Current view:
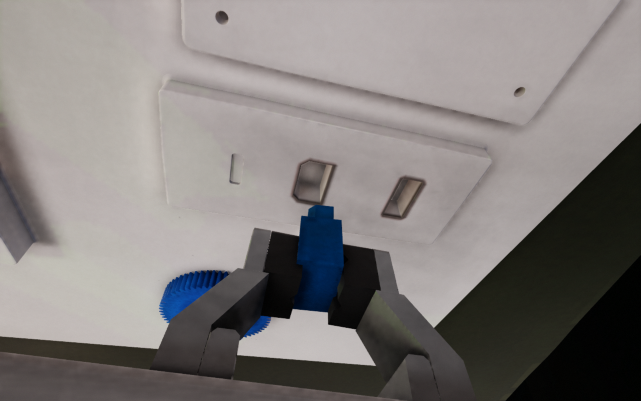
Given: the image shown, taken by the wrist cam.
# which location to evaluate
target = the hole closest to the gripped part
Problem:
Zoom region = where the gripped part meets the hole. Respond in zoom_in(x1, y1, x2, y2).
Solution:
zoom_in(190, 170, 410, 390)
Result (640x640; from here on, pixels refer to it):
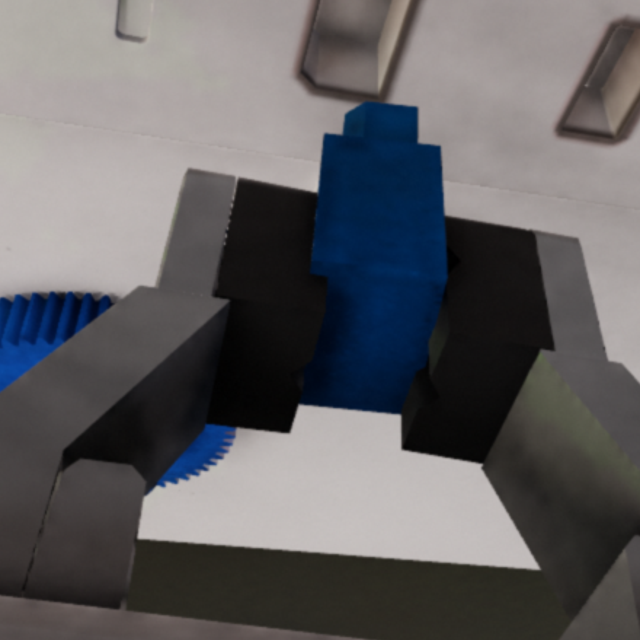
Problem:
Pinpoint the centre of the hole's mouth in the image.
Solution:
(354, 39)
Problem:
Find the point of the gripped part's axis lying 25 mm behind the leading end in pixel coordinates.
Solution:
(366, 335)
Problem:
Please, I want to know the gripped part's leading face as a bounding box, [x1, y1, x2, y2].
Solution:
[333, 100, 418, 214]
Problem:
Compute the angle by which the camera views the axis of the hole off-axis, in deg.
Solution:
40.4°
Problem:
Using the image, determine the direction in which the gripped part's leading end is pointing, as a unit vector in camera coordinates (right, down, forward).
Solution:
[0.02, -0.60, 0.80]
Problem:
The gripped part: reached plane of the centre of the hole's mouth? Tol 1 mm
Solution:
No
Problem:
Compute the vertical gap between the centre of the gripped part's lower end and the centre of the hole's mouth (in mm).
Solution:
22 mm
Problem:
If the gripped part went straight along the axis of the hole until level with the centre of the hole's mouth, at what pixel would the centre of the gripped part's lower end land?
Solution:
(370, 36)
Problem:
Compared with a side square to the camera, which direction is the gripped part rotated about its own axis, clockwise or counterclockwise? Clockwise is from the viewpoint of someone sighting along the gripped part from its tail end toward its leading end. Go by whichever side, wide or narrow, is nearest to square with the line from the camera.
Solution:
Clockwise
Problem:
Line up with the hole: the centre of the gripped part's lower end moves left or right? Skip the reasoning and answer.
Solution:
Left
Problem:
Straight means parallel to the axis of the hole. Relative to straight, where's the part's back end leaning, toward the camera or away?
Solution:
It's leaning toward the camera.
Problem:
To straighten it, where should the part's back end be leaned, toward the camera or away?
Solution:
It should be leaned away from the camera.
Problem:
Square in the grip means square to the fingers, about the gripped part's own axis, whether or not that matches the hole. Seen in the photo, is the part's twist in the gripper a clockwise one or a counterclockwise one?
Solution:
It's a counterclockwise twist.
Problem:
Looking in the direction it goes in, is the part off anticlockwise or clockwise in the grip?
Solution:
anticlockwise
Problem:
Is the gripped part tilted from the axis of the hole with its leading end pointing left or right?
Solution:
Right
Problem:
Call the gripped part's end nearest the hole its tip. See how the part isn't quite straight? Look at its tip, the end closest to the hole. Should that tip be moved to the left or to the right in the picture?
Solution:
Left
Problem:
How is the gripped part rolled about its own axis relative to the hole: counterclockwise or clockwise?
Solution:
Counterclockwise
